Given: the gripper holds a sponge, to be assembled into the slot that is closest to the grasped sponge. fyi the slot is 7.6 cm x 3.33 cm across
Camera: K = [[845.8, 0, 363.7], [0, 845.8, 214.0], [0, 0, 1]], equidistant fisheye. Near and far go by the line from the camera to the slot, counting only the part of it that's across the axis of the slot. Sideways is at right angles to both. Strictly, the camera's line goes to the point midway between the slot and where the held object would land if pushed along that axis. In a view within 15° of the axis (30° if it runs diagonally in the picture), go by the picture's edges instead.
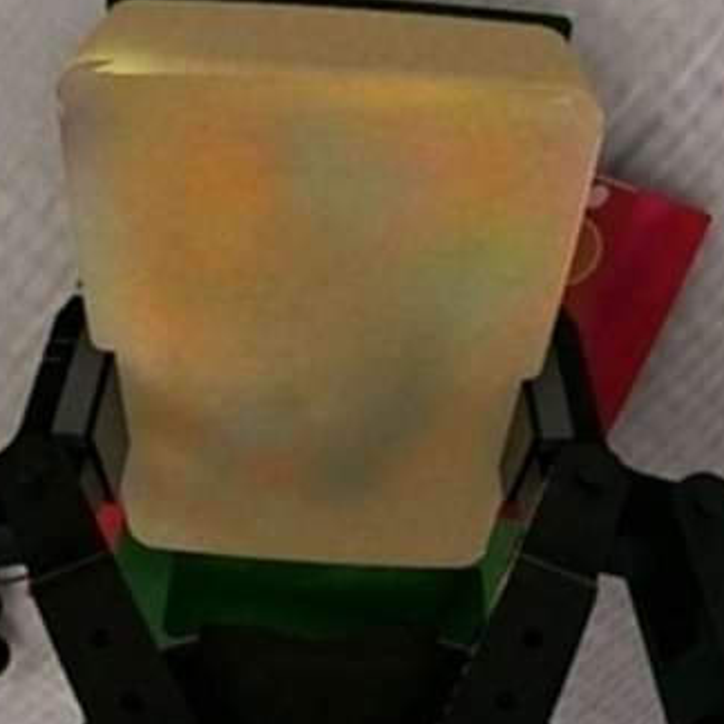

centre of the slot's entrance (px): [335, 603]
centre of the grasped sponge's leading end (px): [309, 506]
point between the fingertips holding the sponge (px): [317, 304]
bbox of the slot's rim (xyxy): [160, 511, 493, 685]
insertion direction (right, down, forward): [-0.31, 0.79, 0.53]
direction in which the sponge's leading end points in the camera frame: [-0.07, 0.83, 0.56]
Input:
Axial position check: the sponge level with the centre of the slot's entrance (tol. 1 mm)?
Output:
no
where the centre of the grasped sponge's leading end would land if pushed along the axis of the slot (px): [287, 552]
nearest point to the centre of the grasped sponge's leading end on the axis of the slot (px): [362, 561]
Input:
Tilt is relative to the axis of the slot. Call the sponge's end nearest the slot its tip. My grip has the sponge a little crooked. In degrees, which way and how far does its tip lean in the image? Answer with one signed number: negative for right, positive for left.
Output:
-13°
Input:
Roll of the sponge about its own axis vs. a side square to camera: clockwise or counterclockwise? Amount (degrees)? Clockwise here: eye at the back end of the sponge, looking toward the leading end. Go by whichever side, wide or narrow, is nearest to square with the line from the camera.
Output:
clockwise, 1°
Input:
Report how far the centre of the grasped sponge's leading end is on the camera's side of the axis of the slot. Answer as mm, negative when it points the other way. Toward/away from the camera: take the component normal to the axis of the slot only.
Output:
-6.4
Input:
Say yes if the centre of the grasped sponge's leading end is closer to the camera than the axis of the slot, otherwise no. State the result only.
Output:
no
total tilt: 14°
